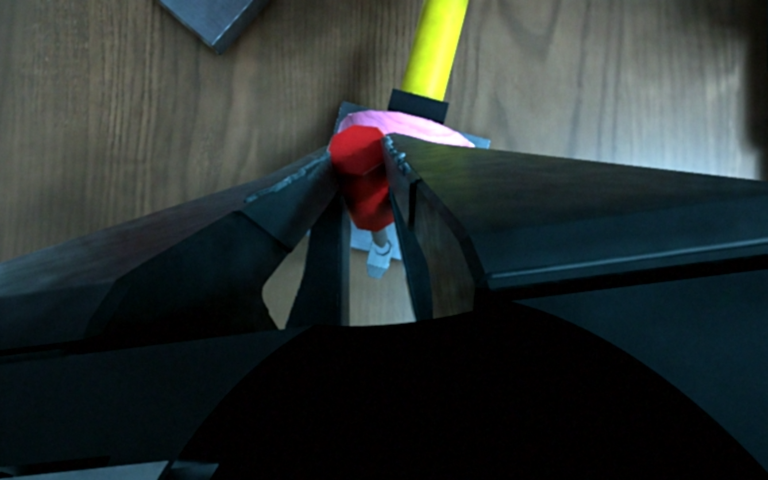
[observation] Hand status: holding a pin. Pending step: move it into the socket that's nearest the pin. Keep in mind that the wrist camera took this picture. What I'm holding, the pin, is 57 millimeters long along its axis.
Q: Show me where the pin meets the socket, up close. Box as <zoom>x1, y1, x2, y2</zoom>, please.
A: <zoom>330, 190, 430, 290</zoom>
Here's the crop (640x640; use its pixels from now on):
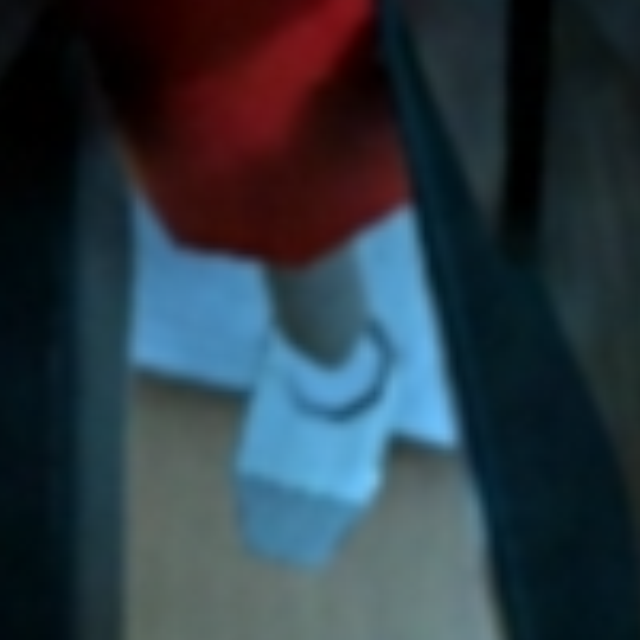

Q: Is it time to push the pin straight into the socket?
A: Not yet. Tilt the pin's tail end 5.3° right and 22.1° down in the image, pivoting on its lower end. Then push it straight in.
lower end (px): [333, 354]
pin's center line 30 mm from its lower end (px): [270, 102]
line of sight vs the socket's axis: 1.3°
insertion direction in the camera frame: [0.00, 0.04, 1.00]
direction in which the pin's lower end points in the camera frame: [0.09, 0.41, 0.91]
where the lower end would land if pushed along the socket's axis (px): [336, 366]
